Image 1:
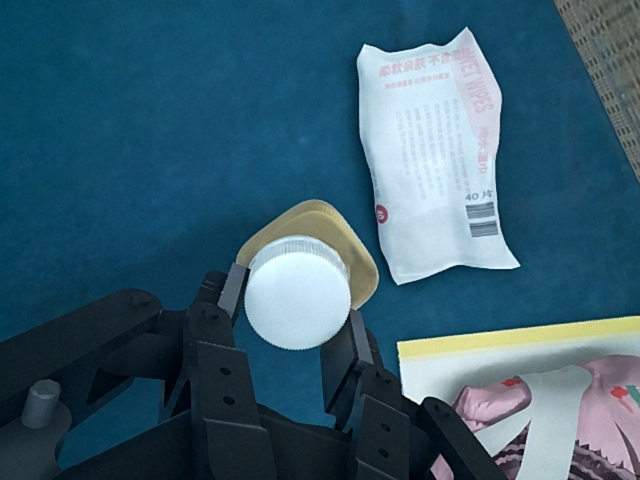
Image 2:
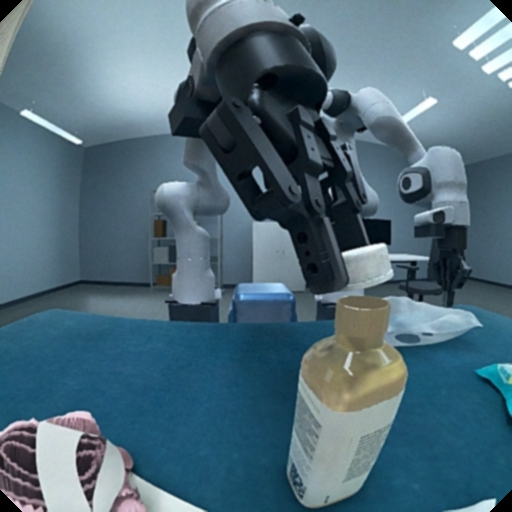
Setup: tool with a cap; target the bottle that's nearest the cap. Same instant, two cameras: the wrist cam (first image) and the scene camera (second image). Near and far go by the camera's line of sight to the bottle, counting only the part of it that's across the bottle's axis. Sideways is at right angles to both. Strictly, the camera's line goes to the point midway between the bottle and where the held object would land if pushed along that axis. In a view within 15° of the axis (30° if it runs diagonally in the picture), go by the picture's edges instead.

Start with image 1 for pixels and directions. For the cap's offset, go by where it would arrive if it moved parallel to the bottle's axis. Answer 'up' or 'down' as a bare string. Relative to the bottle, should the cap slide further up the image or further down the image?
up
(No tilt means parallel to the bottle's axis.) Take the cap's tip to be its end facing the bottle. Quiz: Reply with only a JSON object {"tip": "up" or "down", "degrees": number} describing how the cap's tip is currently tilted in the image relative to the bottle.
{"tip": "up", "degrees": 16}
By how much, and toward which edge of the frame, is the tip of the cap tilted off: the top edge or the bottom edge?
16° toward the top edge
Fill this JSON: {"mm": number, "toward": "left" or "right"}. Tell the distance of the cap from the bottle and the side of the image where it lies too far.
{"mm": 5.4, "toward": "left"}
